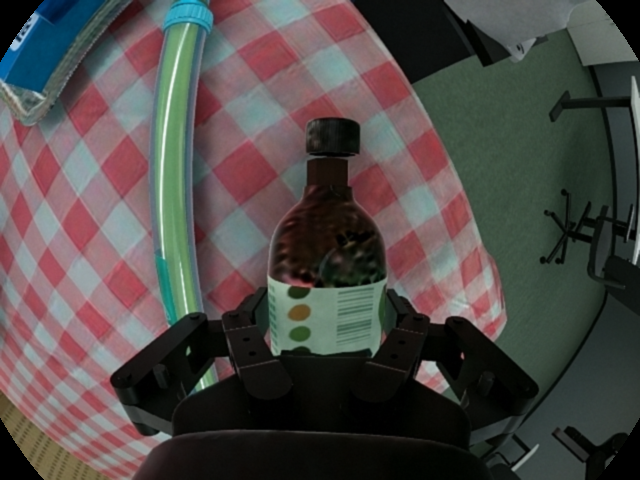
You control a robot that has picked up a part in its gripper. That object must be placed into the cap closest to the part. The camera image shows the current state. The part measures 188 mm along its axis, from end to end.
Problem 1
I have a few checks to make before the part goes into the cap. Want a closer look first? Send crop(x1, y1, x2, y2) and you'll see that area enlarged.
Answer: crop(230, 70, 450, 290)
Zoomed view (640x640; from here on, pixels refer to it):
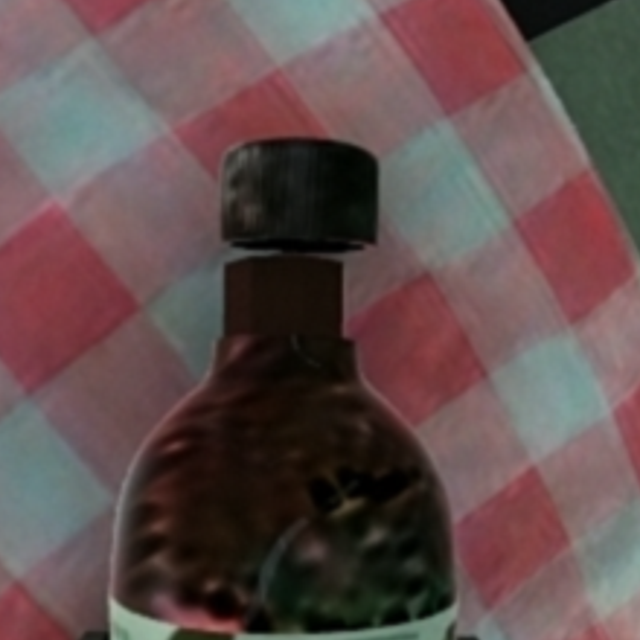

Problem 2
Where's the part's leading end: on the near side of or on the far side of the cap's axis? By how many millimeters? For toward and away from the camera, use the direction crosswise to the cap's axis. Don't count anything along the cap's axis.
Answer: Unclear from this view: somewhere between 6.0 mm to the near side and 17.0 mm to the far side. A closer look or another angle would help.

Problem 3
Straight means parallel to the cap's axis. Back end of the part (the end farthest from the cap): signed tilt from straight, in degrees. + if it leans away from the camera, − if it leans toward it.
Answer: -8°
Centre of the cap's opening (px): (298, 245)
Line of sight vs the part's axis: 78°
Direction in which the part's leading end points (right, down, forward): [0.01, -0.99, -0.10]
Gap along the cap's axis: 3.6 mm
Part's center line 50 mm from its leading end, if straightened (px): (280, 526)
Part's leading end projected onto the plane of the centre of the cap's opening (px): (286, 248)
